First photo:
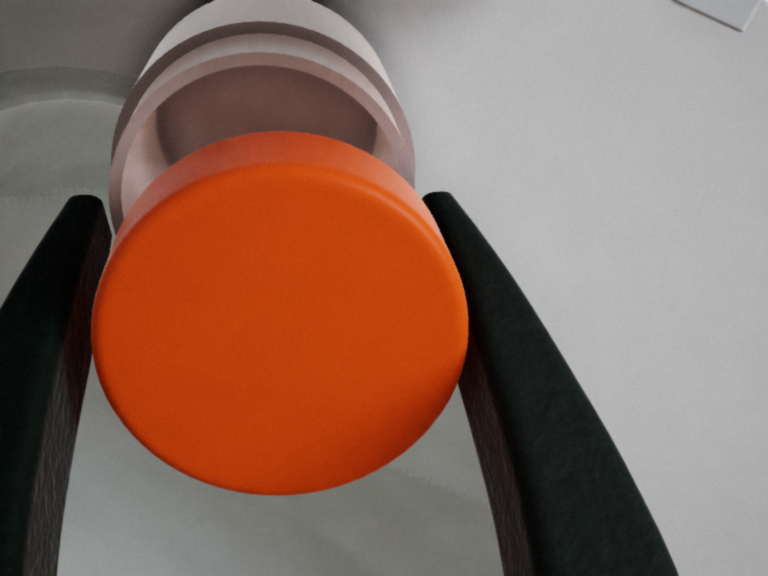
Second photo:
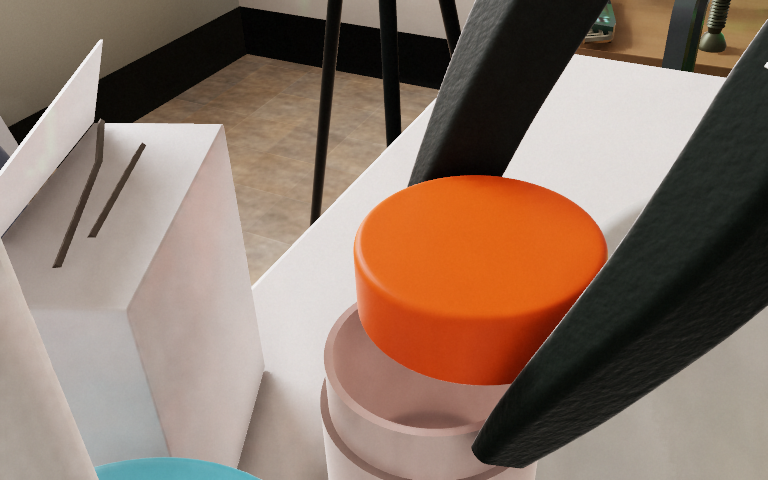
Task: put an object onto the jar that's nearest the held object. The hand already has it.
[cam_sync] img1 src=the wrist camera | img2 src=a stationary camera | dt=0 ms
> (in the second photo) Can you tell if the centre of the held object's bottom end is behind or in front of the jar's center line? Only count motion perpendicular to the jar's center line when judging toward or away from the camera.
behind
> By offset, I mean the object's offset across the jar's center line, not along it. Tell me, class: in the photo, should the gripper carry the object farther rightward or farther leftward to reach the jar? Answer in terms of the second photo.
It should carry it farther leftward.
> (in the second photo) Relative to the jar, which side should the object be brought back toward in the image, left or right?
Left
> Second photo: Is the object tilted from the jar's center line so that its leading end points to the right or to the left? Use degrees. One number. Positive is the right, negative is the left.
0.7
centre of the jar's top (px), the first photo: (264, 205)
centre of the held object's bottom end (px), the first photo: (282, 295)
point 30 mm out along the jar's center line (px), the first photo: (261, 283)
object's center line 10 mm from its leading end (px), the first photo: (283, 324)
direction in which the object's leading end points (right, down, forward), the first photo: [-0.12, -0.43, 0.89]
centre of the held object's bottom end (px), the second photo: (476, 298)
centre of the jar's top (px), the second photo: (432, 349)
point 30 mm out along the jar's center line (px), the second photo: (433, 246)
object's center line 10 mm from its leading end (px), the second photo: (477, 264)
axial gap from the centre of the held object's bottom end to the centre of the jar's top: 10.1 mm
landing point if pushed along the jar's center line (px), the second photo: (474, 331)
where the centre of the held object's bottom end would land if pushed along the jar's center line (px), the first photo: (282, 269)
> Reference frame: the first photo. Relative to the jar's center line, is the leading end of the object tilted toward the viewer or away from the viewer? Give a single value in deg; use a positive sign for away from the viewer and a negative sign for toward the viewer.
0.3
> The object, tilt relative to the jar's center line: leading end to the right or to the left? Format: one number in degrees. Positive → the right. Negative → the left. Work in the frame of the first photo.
-1.0
